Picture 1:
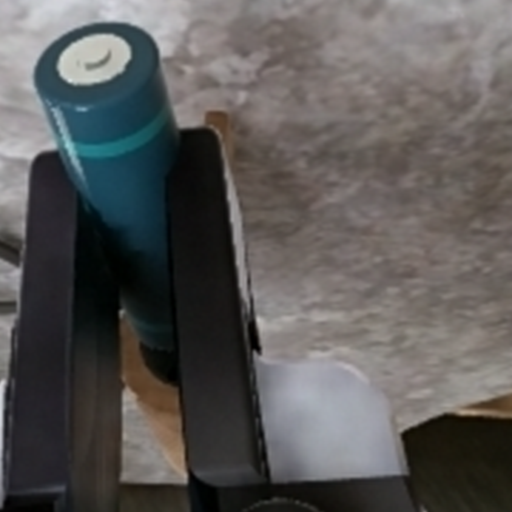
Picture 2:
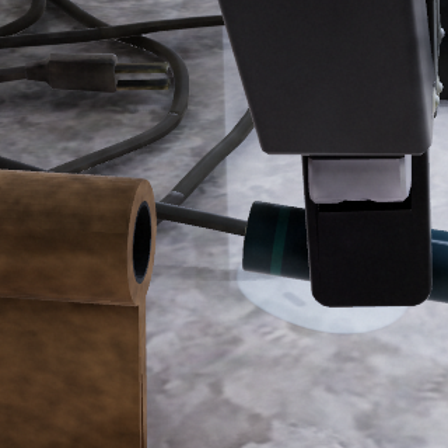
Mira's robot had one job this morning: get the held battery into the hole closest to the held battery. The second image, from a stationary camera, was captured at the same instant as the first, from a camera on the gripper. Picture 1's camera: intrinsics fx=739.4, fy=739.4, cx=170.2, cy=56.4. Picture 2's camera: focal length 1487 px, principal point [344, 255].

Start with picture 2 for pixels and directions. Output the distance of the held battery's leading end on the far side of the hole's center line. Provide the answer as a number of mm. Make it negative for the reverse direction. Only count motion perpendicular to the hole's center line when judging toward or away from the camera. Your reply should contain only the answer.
-2.1

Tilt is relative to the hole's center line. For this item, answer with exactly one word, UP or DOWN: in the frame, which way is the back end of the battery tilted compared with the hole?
DOWN

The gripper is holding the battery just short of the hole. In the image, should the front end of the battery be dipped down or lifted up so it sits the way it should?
down

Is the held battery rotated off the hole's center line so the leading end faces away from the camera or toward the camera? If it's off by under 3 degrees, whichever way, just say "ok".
toward

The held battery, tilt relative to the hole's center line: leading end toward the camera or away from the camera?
toward
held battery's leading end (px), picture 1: [173, 308]
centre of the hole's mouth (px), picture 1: [186, 338]
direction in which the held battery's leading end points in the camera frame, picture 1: [0.17, 0.74, 0.65]
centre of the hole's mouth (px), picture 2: [142, 242]
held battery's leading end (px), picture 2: [245, 235]
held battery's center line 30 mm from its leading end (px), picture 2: [401, 260]
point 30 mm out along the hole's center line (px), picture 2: [296, 252]
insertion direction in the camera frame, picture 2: [-0.99, -0.06, 0.09]
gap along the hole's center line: 20.4 mm
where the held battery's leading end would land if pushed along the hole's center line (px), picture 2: [140, 228]
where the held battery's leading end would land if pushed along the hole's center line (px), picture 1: [190, 358]
